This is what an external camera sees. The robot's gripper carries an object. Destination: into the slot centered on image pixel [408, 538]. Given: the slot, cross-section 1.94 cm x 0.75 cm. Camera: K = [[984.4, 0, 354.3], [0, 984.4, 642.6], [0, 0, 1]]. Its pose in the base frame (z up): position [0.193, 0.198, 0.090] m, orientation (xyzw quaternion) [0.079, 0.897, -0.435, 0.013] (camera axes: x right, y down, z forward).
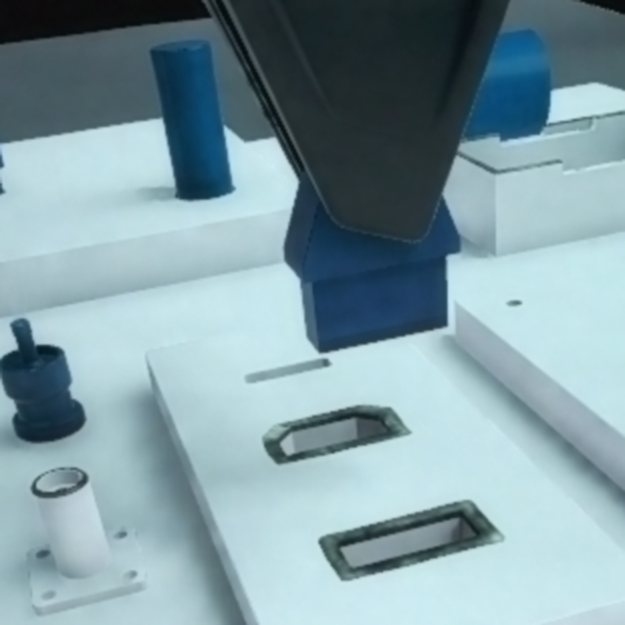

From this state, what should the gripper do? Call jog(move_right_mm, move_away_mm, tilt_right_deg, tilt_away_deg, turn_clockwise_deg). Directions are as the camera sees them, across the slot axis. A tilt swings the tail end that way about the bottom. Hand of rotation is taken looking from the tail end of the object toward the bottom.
jog(2.2, -12.8, -1, 1, 0)

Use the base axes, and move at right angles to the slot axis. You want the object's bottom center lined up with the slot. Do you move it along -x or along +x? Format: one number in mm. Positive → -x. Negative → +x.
+0.5

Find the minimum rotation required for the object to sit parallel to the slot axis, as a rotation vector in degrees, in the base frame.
[1, 0, 0]

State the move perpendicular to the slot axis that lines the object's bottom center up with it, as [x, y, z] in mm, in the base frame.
[-0.5, 13.0, 0.0]

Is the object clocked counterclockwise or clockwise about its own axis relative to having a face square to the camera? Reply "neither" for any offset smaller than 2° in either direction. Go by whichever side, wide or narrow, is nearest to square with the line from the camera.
Counterclockwise
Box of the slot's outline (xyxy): [335, 509, 482, 568]
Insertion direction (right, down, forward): [0.09, 0.78, 0.62]
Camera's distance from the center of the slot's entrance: 14.0 cm
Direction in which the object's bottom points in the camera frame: [0.08, 0.77, 0.63]
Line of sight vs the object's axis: 68°
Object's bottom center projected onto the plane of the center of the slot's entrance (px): (390, 493)
